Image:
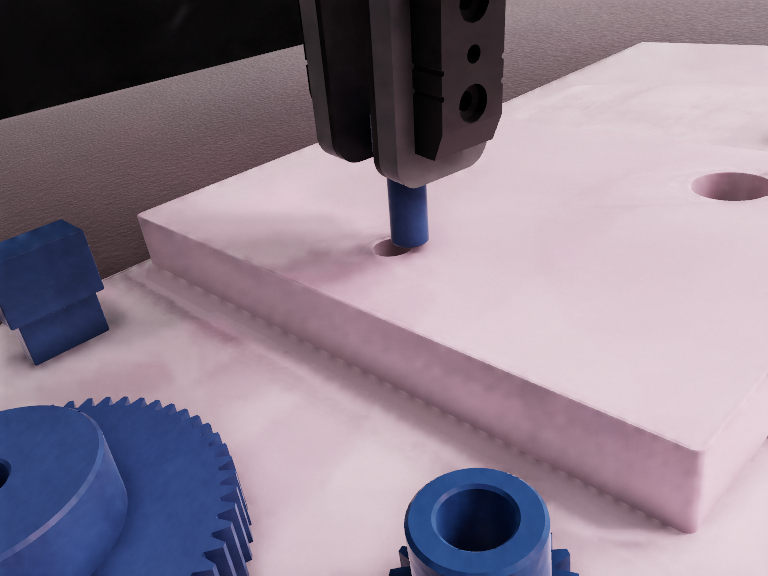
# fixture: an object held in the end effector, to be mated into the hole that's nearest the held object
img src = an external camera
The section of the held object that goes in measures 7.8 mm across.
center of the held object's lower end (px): [410, 241]
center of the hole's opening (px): [393, 246]
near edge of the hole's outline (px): [394, 255]
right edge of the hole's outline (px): [413, 243]
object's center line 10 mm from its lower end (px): [407, 194]
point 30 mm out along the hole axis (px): [372, 102]
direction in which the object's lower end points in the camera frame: [0.07, 0.89, 0.44]
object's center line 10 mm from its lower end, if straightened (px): [404, 195]
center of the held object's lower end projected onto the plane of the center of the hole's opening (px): [410, 246]
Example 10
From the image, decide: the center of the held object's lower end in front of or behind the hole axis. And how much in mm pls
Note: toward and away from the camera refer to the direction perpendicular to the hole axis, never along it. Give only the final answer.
1 mm in front
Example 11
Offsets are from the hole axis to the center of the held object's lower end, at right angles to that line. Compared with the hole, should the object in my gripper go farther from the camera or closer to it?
It should go farther from the camera.
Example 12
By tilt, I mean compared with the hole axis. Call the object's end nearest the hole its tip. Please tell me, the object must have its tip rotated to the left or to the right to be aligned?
To the right.
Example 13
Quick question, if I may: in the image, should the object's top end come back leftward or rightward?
It should come back 4° leftward.
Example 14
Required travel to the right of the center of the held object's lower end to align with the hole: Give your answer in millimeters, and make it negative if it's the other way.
-4
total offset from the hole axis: 4 mm
